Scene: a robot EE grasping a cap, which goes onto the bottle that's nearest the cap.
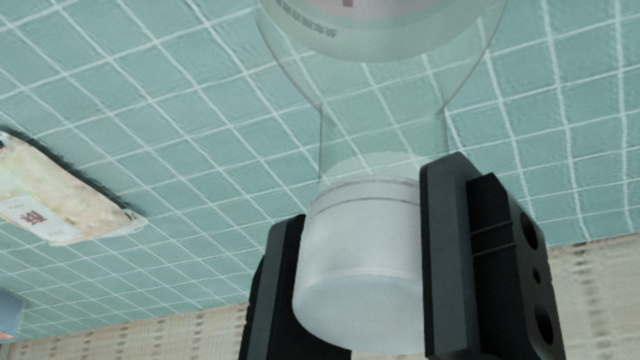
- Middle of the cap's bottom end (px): [383, 223]
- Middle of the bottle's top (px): [384, 190]
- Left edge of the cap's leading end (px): [306, 221]
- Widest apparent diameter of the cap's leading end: 156 px
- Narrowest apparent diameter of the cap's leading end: 90 px
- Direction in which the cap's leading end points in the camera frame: [0.12, -0.77, 0.63]
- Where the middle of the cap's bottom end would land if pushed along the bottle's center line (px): [382, 205]
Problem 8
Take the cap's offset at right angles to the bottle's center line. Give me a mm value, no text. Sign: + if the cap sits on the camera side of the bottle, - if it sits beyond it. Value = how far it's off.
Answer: -5.7
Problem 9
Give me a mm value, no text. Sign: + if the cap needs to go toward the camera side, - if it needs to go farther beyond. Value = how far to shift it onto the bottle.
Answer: 5.7
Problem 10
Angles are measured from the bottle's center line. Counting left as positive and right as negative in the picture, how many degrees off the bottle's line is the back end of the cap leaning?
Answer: 4°
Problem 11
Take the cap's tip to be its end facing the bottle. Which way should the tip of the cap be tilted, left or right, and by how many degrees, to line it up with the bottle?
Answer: Left, 4 degrees
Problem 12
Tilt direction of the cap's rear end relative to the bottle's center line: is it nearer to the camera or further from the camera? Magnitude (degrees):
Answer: Nearer, 6°
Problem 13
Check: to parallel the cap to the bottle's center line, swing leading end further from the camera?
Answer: No
